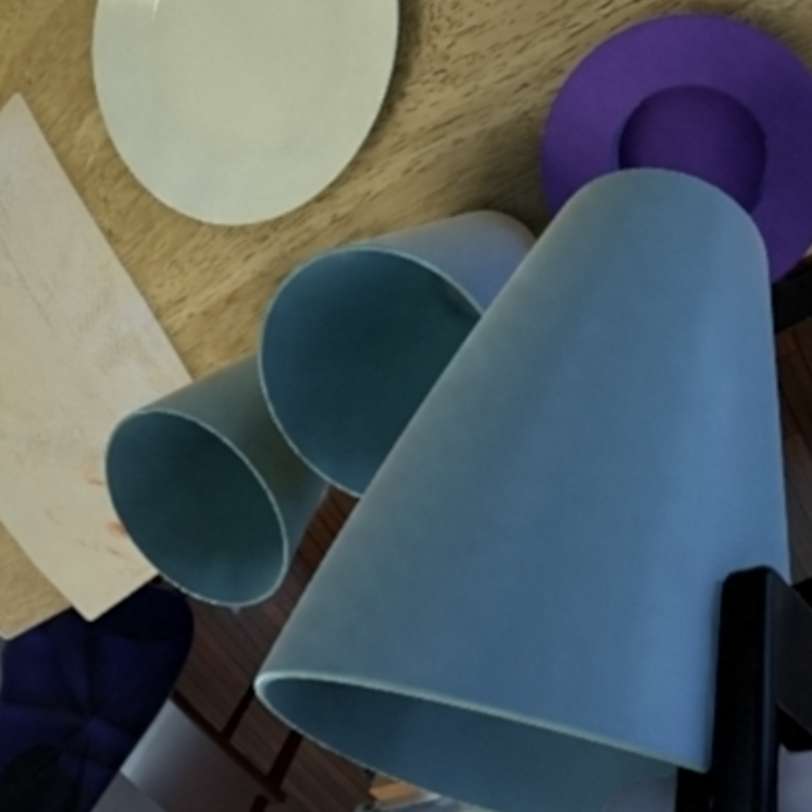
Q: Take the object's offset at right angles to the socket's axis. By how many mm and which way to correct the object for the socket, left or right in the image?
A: 2.3 mm right
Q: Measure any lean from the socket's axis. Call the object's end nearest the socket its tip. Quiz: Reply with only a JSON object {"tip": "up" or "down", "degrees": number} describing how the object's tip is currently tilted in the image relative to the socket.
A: {"tip": "up", "degrees": 24.2}
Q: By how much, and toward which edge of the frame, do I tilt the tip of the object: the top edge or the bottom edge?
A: 24.2° toward the bottom edge
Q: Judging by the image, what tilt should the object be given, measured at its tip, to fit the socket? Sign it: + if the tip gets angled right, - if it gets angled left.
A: -7.5°
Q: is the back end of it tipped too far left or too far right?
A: left
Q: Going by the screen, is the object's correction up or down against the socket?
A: The correction is up on the screen.
